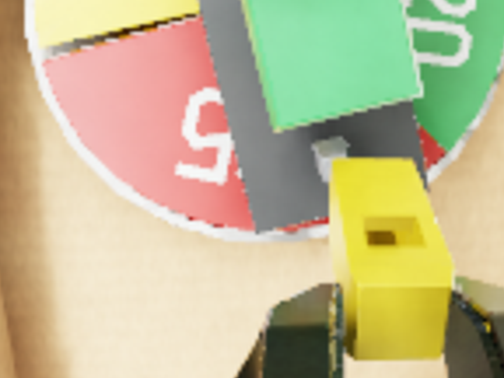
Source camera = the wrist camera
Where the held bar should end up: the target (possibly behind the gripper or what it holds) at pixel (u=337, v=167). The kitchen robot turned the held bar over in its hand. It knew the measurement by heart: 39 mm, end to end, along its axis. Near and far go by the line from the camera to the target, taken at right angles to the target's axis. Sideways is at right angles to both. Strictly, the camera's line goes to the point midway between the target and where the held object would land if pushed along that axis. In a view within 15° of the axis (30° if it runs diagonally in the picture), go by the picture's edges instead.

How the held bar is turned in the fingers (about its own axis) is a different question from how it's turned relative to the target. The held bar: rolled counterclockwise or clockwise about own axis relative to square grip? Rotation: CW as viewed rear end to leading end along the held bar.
Clockwise
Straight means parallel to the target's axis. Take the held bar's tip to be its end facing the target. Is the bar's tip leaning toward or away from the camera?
It's leaning toward the camera.
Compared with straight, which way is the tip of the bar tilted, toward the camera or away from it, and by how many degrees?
Toward the camera, 7°
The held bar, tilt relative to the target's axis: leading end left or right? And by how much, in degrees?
Right, 7 degrees
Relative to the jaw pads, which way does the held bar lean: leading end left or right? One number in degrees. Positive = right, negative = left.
-3
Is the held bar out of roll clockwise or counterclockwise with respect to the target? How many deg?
Clockwise, 14 degrees
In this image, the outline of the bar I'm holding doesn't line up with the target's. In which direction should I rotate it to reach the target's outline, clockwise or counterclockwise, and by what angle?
Counterclockwise, 14°.
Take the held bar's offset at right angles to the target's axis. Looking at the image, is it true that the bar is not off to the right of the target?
No
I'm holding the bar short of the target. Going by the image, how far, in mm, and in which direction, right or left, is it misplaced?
2.6 mm, right
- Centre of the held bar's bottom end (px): (369, 195)
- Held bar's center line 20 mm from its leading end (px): (384, 253)
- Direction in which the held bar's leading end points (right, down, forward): [-0.06, -0.43, 0.90]
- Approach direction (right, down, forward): [-0.11, -0.27, 0.96]
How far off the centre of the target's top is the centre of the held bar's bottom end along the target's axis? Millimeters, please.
Unclear at this size: about 20 to 37 mm. A closer look would help.
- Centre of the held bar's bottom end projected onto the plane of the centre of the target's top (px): (351, 164)
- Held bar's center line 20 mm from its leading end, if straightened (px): (391, 232)
